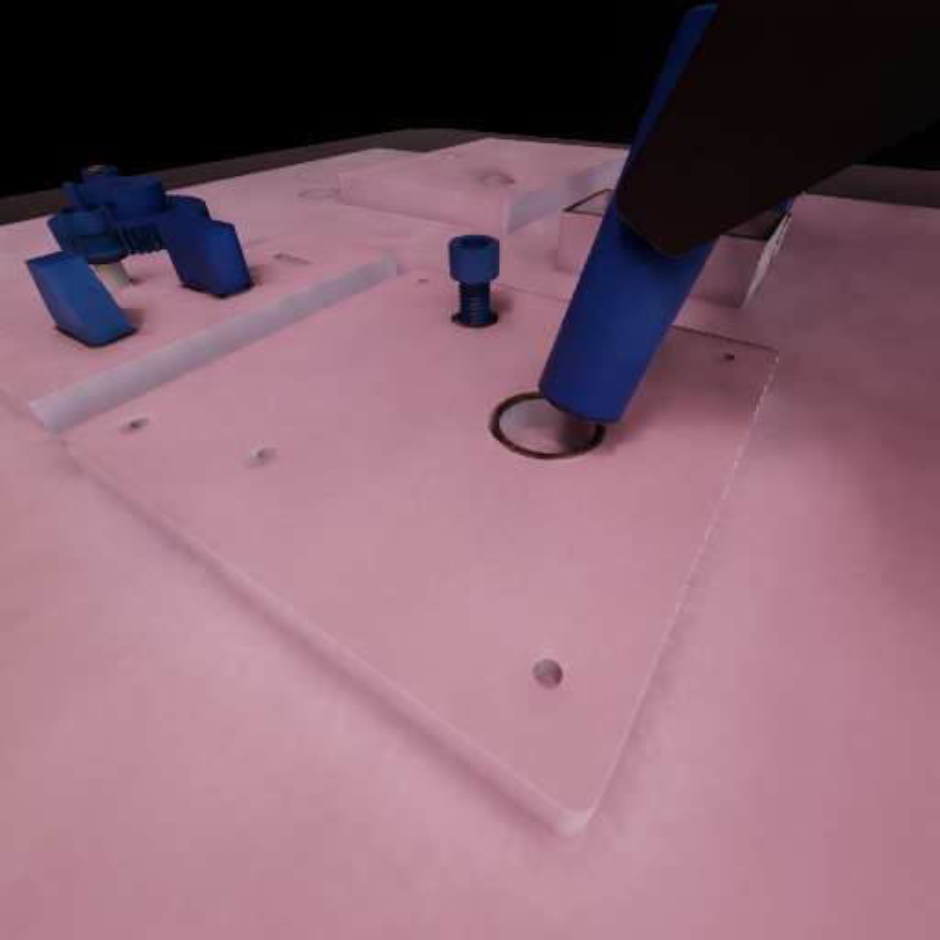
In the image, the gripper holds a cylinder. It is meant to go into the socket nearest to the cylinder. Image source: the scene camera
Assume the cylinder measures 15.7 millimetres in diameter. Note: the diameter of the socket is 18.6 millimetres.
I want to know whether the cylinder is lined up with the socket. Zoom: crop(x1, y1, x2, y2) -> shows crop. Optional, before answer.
crop(360, 180, 740, 560)
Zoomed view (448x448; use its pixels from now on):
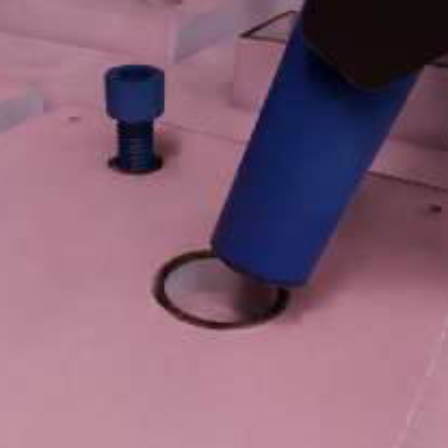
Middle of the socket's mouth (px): (220, 286)
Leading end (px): (258, 260)
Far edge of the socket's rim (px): (226, 255)
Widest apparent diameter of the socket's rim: 114 px
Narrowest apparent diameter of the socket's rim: 66 px
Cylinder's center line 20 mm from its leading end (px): (321, 124)
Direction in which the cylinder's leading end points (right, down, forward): [-0.27, 0.78, 0.57]
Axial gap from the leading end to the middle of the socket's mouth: 9 mm
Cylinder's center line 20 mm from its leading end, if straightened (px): (281, 123)
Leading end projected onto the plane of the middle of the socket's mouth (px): (251, 306)
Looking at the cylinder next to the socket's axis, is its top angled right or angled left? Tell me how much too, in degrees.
Right, 14.8 deg
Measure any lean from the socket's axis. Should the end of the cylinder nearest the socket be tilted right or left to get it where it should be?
right
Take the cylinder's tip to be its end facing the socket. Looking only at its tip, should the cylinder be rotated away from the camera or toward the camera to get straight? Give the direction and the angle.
Away from the camera, 9.2°
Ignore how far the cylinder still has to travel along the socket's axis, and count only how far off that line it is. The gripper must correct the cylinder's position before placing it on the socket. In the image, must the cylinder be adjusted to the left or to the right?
To the left
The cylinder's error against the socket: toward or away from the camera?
Toward
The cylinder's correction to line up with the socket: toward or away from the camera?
Away
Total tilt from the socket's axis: 17.3 deg
